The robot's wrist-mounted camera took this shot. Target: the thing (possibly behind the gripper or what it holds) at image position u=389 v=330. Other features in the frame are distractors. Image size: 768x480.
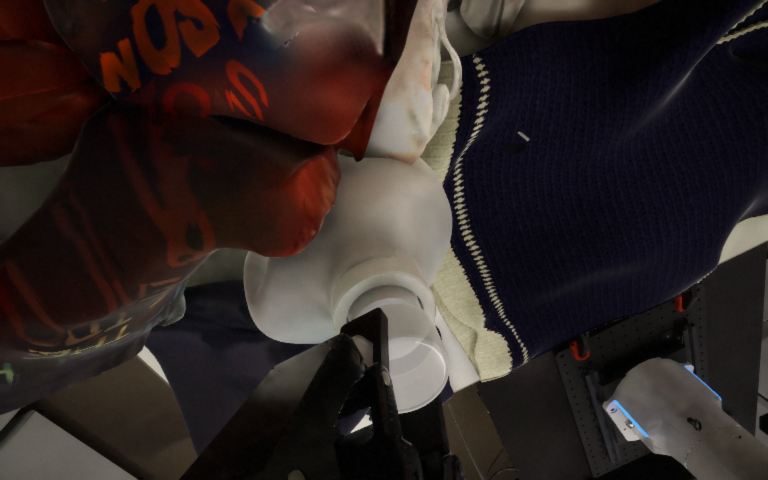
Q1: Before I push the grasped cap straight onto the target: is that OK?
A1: No. Tilt the grasped cap's back end 3° away from the camera, pivoting on its leading end. Then push it straight on.
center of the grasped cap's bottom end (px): [392, 341]
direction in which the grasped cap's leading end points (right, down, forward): [-0.15, -0.35, 0.92]
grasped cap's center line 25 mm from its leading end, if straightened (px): [402, 378]
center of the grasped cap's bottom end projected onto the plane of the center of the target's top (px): [389, 331]
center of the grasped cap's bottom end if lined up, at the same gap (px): [392, 340]
